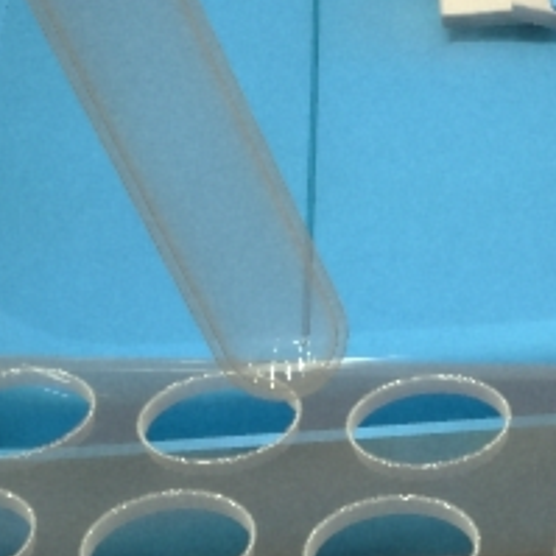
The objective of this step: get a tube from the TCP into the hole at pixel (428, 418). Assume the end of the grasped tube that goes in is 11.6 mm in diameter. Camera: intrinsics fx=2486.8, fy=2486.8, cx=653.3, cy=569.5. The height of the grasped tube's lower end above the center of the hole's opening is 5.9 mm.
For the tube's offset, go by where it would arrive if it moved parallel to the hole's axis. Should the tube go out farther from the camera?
Yes
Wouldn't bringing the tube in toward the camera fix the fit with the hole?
No
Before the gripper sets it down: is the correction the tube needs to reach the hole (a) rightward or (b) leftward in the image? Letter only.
a
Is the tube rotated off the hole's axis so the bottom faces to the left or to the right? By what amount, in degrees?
16° right
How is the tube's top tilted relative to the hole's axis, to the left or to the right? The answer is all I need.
left
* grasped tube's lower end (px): [306, 385]
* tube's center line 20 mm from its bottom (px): [209, 192]
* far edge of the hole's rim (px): [421, 377]
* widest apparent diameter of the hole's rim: 154 px
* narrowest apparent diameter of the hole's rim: 86 px
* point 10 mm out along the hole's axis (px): [417, 322]
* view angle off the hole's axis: 56°
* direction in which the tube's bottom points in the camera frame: [0.31, 0.74, 0.60]
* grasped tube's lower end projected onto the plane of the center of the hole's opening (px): [314, 442]
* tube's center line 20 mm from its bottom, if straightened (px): [275, 179]
